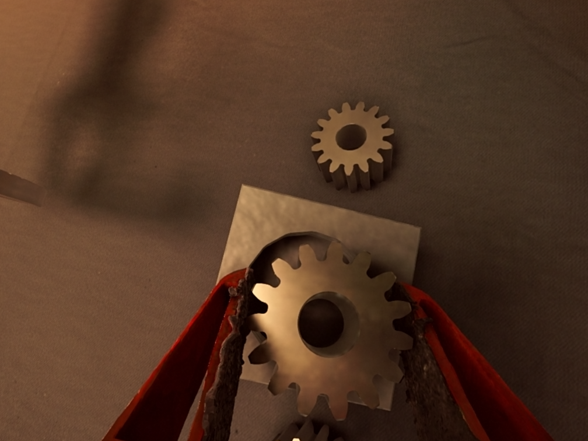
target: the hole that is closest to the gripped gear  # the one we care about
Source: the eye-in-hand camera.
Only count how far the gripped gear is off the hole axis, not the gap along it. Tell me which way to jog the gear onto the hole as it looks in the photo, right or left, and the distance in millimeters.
Left, 3.8 millimeters
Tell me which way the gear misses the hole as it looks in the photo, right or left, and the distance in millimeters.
Right, 3.8 millimeters
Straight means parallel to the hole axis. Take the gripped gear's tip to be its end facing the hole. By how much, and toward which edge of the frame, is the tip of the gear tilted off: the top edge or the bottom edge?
10° toward the bottom edge
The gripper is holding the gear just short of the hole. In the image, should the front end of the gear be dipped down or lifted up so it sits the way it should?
up
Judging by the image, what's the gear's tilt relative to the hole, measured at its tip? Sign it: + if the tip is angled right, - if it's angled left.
4°
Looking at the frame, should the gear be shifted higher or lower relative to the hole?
Higher
